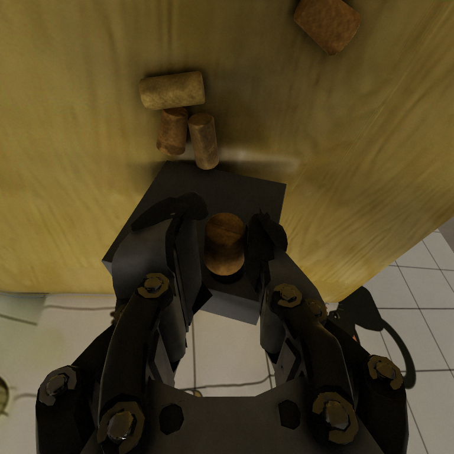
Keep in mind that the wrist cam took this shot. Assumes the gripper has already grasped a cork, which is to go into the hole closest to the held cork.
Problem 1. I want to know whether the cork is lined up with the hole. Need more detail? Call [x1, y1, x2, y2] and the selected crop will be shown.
[160, 200, 280, 320]
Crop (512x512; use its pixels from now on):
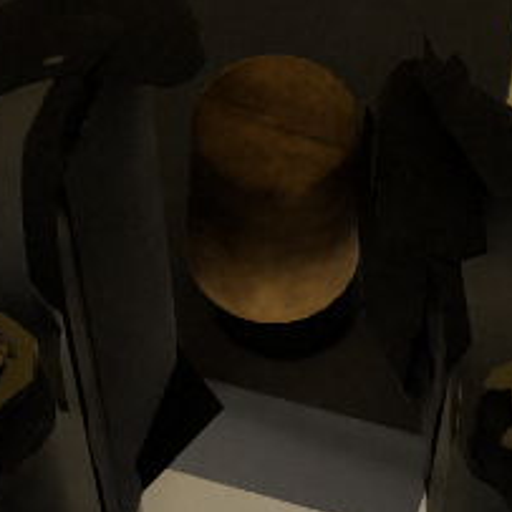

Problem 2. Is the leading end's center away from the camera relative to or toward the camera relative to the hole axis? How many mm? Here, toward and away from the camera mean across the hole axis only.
6 mm toward

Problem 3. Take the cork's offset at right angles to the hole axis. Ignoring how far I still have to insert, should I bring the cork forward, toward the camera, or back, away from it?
I should bring it back.

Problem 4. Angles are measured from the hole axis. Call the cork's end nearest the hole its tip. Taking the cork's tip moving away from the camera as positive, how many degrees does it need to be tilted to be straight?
-6.3°

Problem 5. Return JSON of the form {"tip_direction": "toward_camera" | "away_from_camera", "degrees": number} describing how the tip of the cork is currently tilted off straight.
{"tip_direction": "away_from_camera", "degrees": 6.3}
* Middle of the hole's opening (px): [285, 286]
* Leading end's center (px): [272, 242]
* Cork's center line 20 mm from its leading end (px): [274, 167]
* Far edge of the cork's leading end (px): [275, 165]
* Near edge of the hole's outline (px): [282, 360]
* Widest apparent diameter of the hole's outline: 159 px
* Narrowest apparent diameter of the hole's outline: 140 px
